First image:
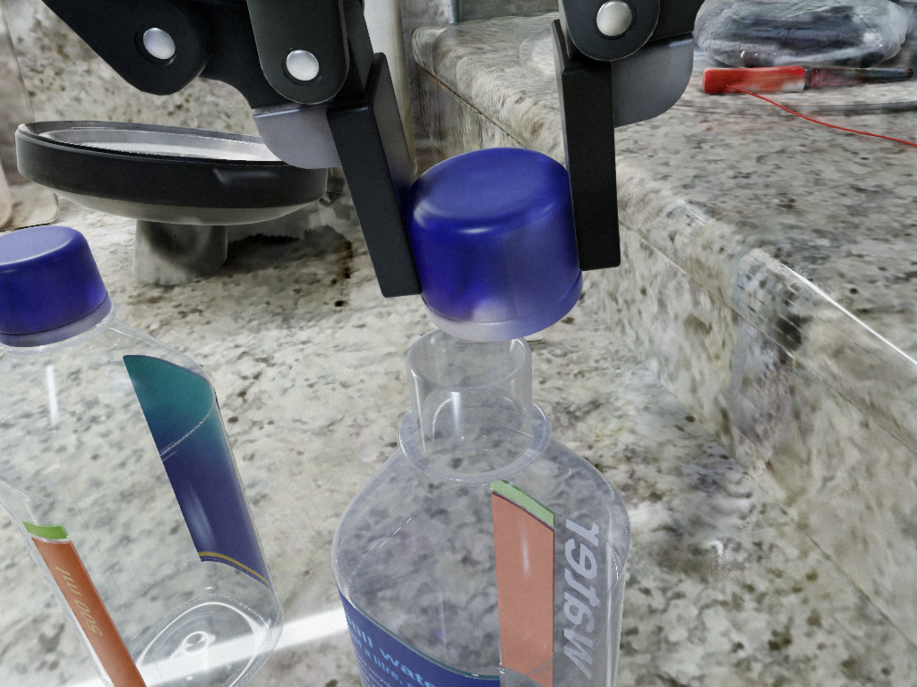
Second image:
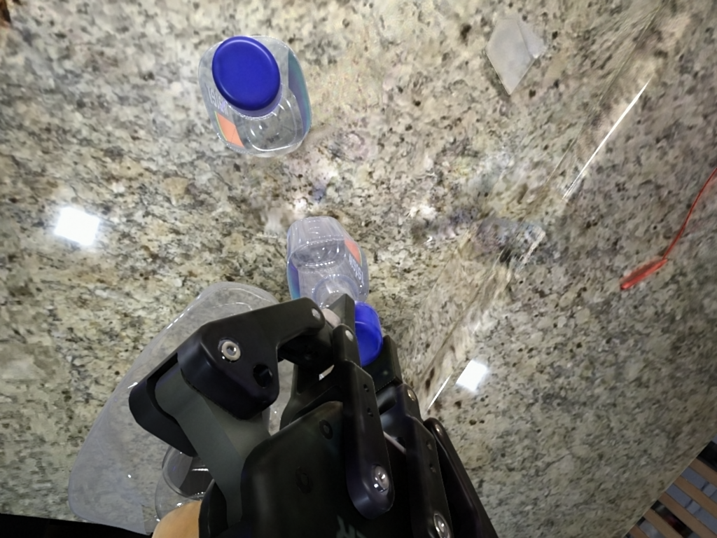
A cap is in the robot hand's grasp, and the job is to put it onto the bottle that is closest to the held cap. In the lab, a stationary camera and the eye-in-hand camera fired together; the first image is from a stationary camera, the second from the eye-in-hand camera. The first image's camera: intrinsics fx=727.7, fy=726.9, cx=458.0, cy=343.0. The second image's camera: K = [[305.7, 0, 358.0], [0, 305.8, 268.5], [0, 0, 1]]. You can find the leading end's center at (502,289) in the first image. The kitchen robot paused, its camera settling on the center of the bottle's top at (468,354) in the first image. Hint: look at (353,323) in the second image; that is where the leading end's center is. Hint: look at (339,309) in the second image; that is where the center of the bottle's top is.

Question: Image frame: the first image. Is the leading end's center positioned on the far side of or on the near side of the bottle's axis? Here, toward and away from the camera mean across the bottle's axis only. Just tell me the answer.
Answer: Far side
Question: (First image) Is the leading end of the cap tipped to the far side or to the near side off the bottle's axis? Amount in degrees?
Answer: 8 degrees to the far side
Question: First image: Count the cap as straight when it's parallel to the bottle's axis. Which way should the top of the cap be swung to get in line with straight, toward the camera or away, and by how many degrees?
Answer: Away from the camera, 8°
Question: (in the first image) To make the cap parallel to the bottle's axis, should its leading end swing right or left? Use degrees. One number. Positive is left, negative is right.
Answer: 6
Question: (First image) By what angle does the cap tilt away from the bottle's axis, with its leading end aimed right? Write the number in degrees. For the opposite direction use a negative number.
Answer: 6
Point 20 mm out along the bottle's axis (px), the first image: (461,265)
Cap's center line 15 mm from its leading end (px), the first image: (490,223)
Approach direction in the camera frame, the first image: [0.07, 0.84, 0.54]
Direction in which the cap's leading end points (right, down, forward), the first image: [0.18, 0.74, 0.64]
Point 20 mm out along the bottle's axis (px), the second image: (345,324)
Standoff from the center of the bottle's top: 1.3 cm
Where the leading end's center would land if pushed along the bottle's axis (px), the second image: (349,313)
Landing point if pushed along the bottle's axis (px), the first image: (504,347)
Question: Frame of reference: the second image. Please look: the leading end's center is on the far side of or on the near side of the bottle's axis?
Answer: Far side
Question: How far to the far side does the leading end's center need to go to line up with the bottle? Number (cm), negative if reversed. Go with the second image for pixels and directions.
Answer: -0.6
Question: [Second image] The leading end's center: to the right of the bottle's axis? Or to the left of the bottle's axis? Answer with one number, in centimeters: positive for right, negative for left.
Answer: 0.5
